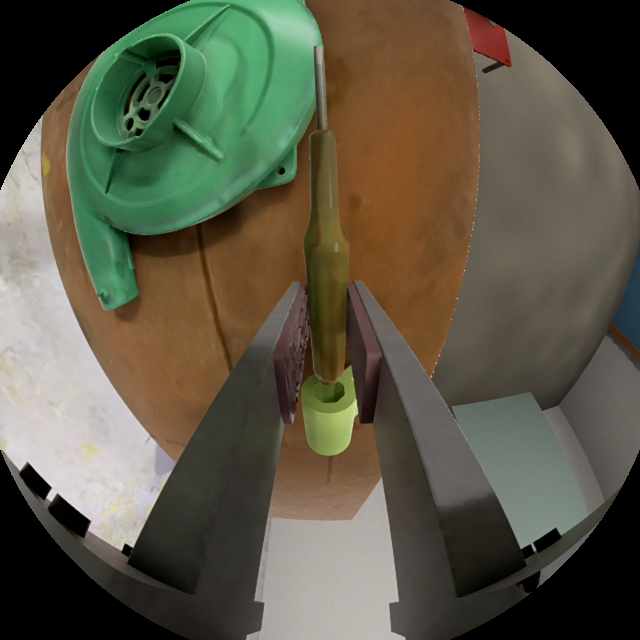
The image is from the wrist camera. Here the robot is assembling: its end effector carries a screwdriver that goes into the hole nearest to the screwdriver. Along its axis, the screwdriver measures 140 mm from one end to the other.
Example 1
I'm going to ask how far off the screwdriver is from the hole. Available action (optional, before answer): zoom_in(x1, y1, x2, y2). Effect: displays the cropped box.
zoom_in(250, 310, 410, 470)
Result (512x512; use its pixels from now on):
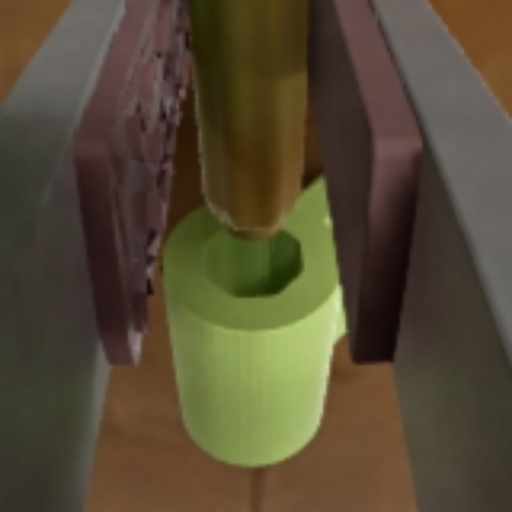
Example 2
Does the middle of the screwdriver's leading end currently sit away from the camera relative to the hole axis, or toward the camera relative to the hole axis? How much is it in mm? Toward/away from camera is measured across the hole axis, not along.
Away, 1.6 mm
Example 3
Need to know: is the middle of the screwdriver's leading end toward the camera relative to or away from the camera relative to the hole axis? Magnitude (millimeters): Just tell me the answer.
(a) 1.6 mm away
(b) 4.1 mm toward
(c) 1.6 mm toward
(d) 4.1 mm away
a
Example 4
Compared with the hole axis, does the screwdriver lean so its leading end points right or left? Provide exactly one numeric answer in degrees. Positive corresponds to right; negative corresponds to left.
1
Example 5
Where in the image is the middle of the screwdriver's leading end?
(252, 222)
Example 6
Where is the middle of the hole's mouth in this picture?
(252, 257)
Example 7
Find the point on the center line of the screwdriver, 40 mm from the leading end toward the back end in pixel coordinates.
(248, 8)
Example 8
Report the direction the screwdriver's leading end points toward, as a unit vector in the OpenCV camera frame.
[0.04, 0.82, 0.57]
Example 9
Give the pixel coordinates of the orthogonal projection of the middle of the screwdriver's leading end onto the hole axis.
(252, 230)
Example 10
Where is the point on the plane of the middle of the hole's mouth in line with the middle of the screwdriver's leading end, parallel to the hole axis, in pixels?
(252, 250)
